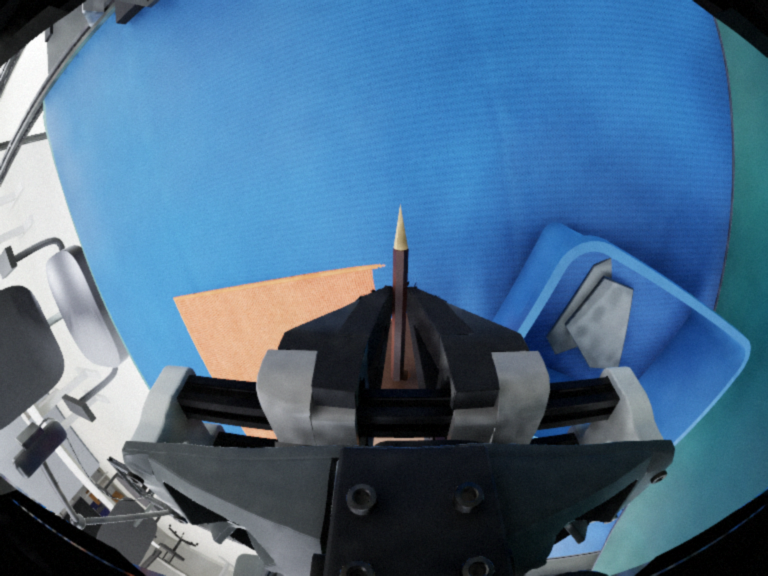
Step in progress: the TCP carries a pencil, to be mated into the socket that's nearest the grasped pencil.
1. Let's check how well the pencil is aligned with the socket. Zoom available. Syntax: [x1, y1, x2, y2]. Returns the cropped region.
[350, 330, 450, 430]
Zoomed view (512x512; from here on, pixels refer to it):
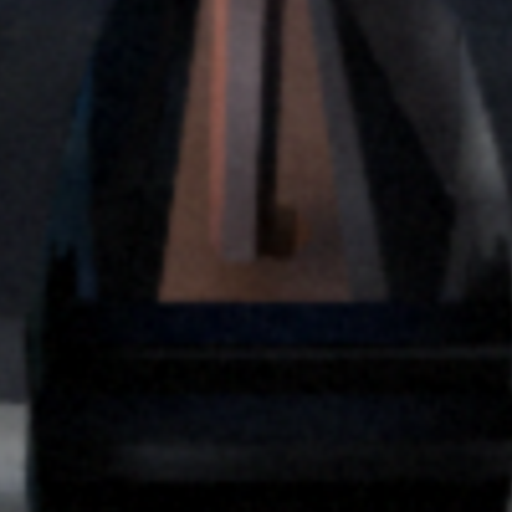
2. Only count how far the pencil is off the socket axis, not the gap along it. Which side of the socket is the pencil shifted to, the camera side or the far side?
The camera side, 5.4 mm.
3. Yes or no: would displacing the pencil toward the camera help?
No
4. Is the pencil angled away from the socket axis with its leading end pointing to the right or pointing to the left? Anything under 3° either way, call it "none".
none
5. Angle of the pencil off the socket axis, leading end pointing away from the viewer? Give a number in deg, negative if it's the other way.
1.0
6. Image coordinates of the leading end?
(240, 245)
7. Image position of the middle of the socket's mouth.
(270, 231)
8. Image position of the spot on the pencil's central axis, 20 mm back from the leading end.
(247, 101)
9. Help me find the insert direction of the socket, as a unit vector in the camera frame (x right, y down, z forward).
[-0.02, 0.90, 0.44]
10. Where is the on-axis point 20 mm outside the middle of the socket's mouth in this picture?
(279, 88)
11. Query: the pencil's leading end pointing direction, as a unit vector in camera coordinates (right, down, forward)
[-0.01, 0.89, 0.45]
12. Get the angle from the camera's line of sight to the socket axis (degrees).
49.4
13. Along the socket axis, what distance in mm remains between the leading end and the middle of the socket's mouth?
2.3 mm
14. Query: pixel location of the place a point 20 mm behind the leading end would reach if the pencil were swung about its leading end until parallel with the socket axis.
(249, 99)
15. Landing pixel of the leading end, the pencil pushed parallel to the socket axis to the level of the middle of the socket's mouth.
(240, 261)
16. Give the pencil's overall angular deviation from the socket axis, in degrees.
1.1
